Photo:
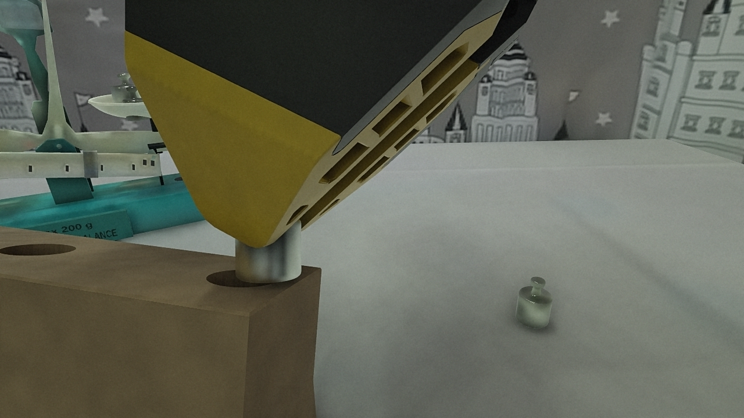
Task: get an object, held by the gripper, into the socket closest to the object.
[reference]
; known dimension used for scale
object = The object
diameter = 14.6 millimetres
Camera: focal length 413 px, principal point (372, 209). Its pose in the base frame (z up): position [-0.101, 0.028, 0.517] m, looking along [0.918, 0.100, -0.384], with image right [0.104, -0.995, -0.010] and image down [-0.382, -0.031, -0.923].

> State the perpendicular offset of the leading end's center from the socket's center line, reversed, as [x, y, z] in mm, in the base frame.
[-1.4, 5.6, 0.9]

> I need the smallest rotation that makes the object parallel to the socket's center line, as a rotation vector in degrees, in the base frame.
[4, 0, -1]

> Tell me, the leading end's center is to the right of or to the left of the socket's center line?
Right

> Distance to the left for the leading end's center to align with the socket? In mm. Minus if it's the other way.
5.8

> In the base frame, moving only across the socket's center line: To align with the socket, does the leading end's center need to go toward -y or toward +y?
+y

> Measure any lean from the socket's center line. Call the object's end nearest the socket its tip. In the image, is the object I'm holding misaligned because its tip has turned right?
Yes

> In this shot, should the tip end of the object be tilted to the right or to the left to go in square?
It should be tilted to the left.
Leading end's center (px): (269, 276)
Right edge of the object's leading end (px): (301, 274)
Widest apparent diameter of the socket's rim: 71 px
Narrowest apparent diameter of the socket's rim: 17 px
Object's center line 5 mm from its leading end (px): (268, 254)
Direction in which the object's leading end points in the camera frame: [-0.01, 1.00, 0.08]
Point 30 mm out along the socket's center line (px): (250, 145)
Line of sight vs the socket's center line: 75 degrees

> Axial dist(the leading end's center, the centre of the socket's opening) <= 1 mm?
Yes
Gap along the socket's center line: 0.7 mm
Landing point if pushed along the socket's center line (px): (268, 279)
